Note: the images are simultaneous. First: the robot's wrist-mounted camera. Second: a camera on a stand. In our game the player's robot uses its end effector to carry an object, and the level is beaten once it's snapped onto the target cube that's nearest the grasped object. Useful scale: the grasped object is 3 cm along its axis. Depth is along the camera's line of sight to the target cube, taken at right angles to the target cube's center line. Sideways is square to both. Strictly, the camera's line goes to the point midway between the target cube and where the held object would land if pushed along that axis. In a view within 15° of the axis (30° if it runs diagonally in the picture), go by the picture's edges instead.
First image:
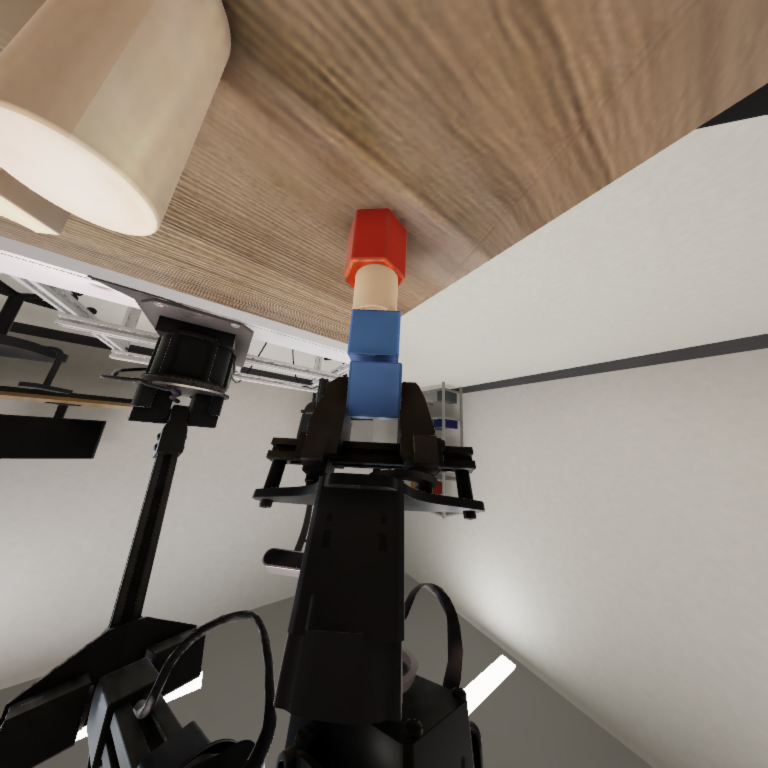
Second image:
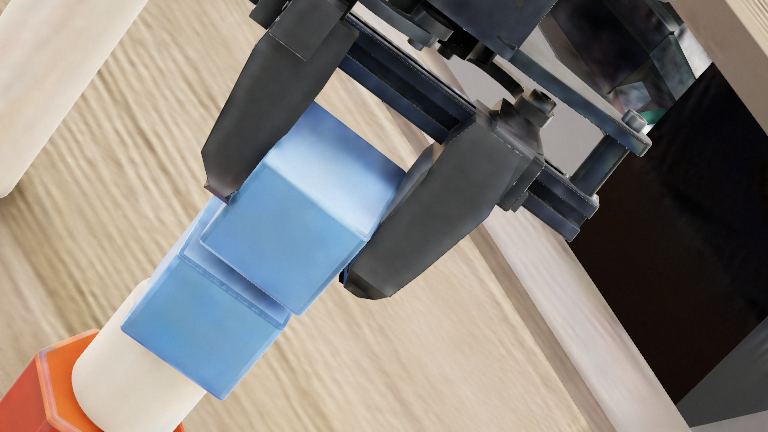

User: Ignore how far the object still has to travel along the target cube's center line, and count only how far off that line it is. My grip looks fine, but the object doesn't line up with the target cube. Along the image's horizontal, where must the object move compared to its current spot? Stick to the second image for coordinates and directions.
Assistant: To the left of it.
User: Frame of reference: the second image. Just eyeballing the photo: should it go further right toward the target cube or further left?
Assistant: It should go further left.
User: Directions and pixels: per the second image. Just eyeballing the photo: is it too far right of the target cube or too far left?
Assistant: It's too far right.
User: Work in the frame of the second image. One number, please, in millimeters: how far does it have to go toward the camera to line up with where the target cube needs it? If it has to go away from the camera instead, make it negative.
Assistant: +2 mm
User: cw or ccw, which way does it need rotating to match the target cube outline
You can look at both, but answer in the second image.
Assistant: ccw
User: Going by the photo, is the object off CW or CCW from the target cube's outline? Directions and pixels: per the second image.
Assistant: It's off 2° CW.
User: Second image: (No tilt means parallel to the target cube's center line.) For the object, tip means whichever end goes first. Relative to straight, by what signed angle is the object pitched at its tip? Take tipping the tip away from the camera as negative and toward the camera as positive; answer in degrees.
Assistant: -2°
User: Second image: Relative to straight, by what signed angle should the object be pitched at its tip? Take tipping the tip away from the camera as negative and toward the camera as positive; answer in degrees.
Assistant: +2°
